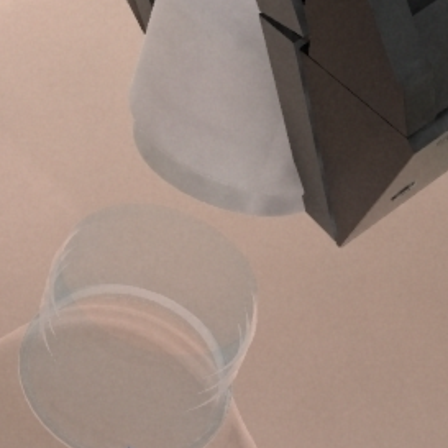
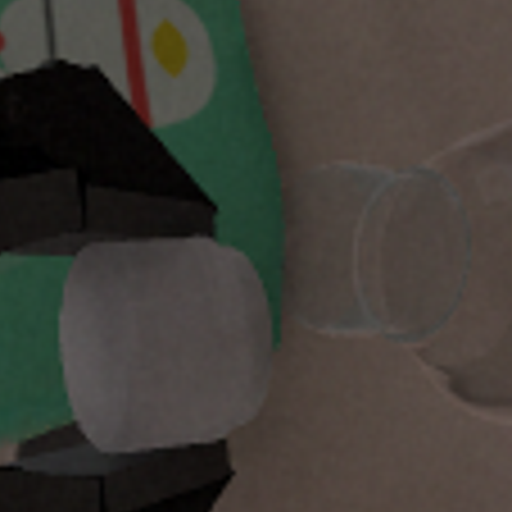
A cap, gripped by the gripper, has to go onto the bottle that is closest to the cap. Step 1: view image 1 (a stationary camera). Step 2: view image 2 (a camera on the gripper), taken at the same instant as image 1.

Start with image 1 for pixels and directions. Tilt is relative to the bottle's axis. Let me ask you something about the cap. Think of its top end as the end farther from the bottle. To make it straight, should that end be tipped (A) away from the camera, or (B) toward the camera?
B

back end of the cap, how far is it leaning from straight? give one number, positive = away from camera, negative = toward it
+4.5°

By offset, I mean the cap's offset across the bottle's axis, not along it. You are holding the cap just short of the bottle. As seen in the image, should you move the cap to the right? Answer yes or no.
No

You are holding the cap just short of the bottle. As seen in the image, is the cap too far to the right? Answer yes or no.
Yes

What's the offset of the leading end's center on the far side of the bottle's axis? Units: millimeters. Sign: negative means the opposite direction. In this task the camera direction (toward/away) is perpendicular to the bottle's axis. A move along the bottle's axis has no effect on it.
22.2

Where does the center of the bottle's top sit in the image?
(157, 285)

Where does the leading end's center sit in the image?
(232, 152)

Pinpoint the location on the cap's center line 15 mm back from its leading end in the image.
(263, 60)

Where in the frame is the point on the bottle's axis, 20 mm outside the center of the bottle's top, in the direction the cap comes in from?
(200, 164)

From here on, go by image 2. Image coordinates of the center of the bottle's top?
(329, 247)

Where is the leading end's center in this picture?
(228, 336)

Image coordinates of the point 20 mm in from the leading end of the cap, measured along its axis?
(117, 346)

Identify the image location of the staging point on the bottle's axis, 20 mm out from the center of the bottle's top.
(218, 238)

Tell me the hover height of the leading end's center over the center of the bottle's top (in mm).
7.3 mm

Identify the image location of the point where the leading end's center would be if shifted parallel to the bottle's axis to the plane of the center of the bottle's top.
(265, 336)

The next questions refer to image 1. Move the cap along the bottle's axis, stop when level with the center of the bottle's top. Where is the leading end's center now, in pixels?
(217, 190)
